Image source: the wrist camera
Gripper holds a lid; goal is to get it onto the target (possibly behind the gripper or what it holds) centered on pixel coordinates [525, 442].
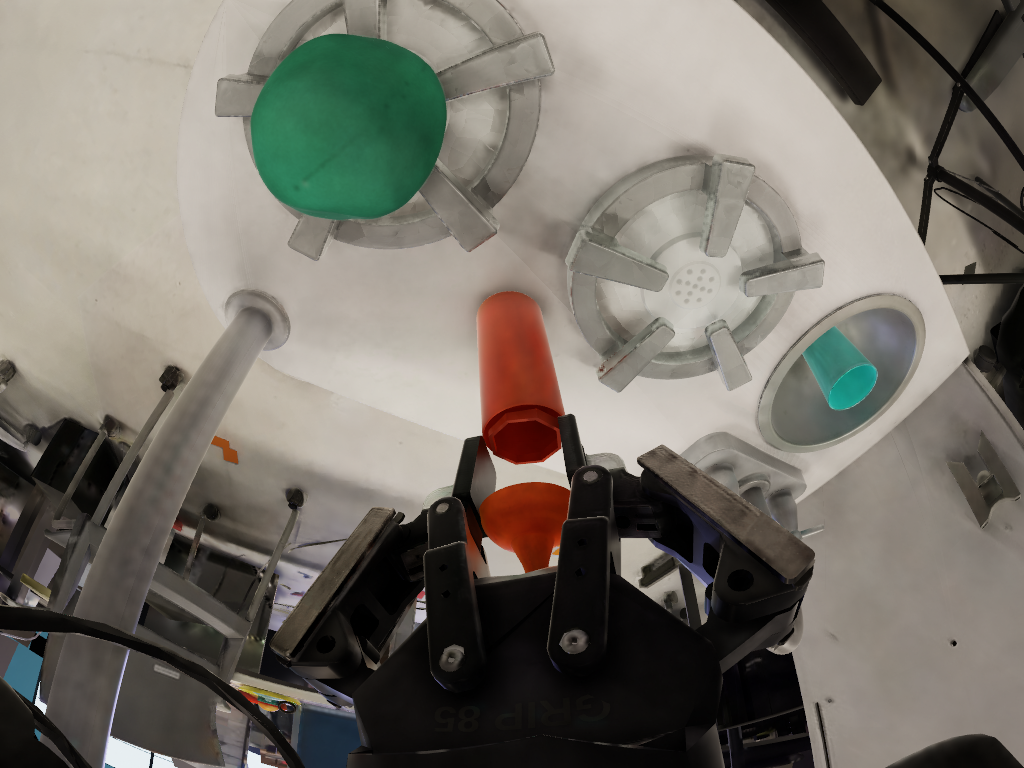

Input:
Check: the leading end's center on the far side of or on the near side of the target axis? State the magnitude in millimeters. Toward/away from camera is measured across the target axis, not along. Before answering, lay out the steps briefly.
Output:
Leading end at [529, 511], target at [525, 442]
Gap along the axis ≈ 30.6 mm
Pushed straight on, it lands at [526, 443]
Its miss has a component of 1.3 px to the far side
Scale that way ≈ 1.62 px/mm
Offset = 1.3 / 1.62 = 0.8 mm
Answer: far side, 0.8 mm
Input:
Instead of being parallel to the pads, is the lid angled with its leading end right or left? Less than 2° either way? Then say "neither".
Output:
neither
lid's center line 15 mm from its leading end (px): [531, 548]
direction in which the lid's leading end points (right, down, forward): [-0.04, -0.64, 0.77]
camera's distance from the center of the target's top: 17.4 cm
